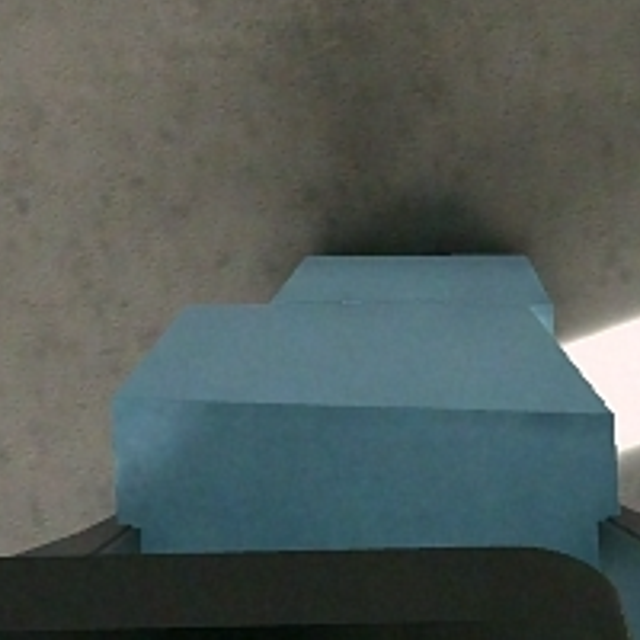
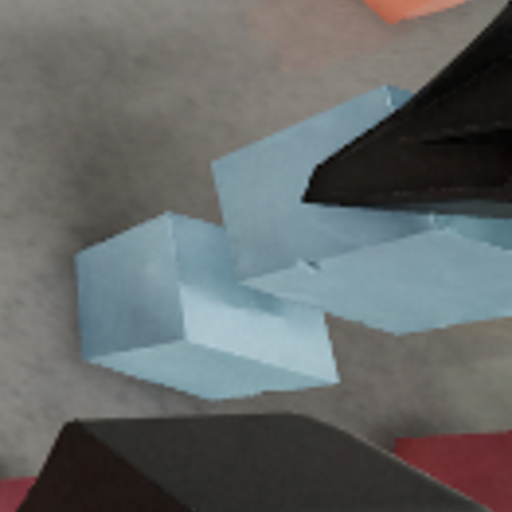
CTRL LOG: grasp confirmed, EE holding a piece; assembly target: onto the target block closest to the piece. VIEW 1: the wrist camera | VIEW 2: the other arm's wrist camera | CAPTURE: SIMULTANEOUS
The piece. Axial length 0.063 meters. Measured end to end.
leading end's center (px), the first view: (359, 472)
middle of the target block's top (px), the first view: (414, 458)
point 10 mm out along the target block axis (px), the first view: (413, 477)
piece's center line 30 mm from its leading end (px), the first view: (361, 545)
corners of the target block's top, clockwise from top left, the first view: (268, 300), (554, 298), (567, 623), (275, 617)
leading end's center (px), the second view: (297, 243)
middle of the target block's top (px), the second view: (249, 292)
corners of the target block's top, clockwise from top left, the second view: (167, 211), (308, 247), (342, 384), (186, 340)
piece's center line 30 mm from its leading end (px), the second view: (387, 216)
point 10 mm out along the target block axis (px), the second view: (271, 285)
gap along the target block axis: 32.2 mm
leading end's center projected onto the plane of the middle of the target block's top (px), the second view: (224, 268)
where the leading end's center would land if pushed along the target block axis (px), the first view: (371, 413)
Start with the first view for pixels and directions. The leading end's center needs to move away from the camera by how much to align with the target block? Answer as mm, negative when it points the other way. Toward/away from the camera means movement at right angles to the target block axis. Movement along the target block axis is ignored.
+7.6
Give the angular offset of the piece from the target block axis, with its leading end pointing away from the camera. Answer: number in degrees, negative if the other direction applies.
+2
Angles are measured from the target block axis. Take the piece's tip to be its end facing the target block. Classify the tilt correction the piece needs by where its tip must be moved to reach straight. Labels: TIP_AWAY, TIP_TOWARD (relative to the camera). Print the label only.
TIP_TOWARD
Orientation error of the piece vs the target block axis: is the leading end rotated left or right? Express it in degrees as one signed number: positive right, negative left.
-5
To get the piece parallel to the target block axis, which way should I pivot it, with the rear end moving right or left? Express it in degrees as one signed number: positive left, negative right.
+5
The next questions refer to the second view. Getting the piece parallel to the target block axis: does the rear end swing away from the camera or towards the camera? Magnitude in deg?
towards, 5°
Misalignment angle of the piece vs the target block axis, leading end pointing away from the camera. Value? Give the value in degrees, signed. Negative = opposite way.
-5
